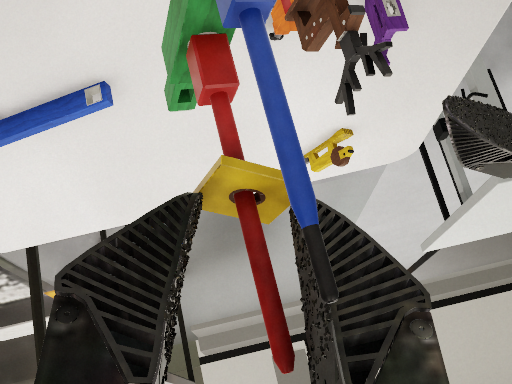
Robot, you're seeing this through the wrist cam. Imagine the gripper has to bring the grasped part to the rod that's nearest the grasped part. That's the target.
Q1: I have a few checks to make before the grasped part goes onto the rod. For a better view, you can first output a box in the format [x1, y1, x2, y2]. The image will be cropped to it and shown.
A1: [170, 50, 390, 270]
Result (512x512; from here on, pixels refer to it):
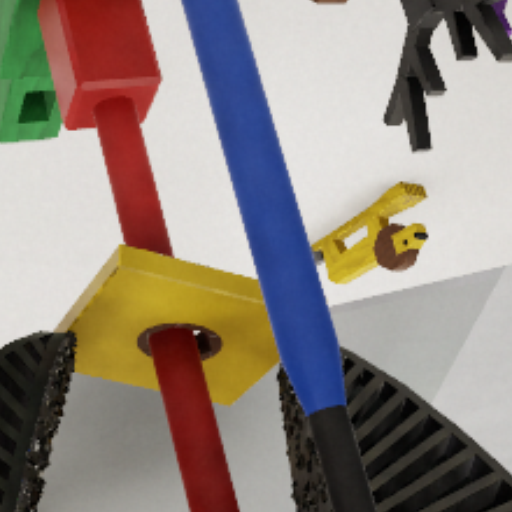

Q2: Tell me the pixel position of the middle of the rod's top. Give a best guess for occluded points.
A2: (113, 107)

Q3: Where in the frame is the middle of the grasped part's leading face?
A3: (180, 320)

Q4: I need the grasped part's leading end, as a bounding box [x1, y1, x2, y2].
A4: [42, 241, 328, 385]

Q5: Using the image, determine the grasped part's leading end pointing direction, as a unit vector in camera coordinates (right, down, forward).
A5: [0.02, -0.88, 0.48]

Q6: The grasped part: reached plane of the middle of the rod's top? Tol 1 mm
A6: no

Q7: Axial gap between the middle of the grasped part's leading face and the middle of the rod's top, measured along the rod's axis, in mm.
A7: 32 mm

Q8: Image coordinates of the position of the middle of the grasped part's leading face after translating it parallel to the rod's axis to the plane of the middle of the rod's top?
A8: (125, 106)

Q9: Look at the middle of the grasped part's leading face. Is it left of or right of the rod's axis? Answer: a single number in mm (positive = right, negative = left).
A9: +2

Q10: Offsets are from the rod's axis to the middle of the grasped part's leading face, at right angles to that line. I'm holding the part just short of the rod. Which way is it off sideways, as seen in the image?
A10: Right.

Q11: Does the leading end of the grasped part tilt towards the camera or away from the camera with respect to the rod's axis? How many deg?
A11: away, 11°

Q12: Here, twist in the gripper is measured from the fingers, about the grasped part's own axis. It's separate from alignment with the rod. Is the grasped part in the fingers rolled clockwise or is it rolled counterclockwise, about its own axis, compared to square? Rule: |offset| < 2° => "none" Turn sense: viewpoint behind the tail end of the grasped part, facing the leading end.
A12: clockwise

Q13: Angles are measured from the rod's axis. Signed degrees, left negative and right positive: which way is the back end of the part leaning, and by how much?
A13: -14°

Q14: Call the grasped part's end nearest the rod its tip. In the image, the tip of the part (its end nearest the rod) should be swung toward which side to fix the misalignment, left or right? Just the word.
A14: left

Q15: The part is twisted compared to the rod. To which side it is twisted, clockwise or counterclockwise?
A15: Clockwise

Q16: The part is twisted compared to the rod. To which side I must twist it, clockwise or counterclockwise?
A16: Counterclockwise

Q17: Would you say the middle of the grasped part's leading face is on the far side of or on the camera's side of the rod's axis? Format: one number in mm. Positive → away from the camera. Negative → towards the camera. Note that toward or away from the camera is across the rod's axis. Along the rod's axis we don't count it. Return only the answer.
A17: +1

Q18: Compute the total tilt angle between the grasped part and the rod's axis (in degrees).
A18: 18°
